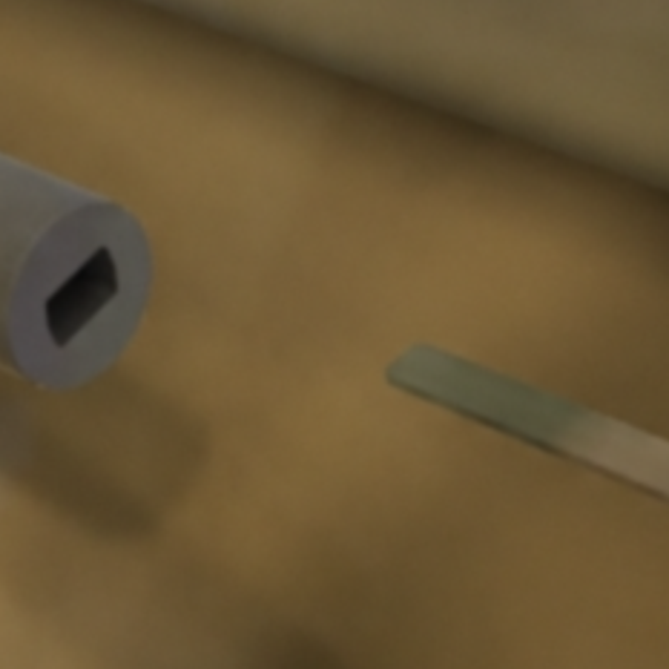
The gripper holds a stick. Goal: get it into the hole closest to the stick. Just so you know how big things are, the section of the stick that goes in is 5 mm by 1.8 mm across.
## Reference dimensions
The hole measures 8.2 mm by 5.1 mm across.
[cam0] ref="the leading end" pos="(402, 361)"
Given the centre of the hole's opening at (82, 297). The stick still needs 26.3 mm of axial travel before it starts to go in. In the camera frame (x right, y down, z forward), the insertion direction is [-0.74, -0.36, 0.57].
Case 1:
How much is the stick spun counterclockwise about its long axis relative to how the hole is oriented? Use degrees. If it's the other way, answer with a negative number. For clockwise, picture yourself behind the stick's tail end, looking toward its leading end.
-5.3
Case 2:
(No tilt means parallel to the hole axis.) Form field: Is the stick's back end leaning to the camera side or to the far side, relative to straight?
The back end leans 7.3° to the camera side.
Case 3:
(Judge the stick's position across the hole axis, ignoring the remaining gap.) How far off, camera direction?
8.0 mm too far from the camera.
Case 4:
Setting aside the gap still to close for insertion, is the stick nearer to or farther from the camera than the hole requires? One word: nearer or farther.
farther
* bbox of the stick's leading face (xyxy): [380, 340, 423, 382]
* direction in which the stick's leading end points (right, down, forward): [-0.66, -0.35, 0.67]
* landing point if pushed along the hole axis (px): (167, 259)
